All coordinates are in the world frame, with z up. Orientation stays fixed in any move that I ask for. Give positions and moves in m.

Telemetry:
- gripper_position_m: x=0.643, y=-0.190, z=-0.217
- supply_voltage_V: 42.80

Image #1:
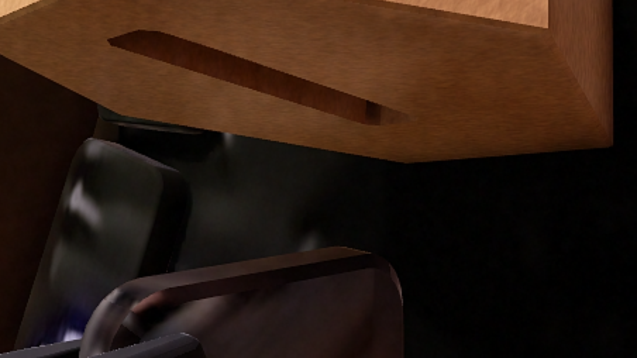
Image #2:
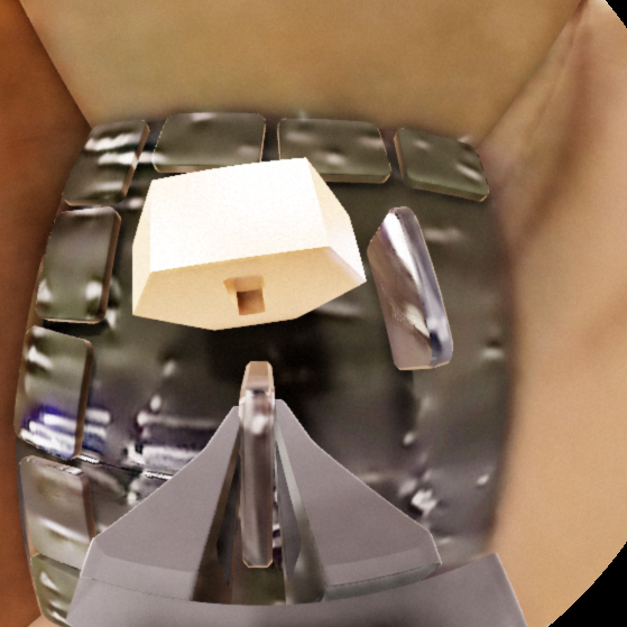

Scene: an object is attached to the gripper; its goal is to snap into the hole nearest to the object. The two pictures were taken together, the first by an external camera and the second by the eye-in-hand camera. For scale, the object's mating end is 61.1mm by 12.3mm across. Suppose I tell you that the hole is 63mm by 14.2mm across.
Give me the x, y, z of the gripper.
x=0.643, y=-0.190, z=-0.217
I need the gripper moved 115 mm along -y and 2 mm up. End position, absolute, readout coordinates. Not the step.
x=0.643, y=-0.305, z=-0.215
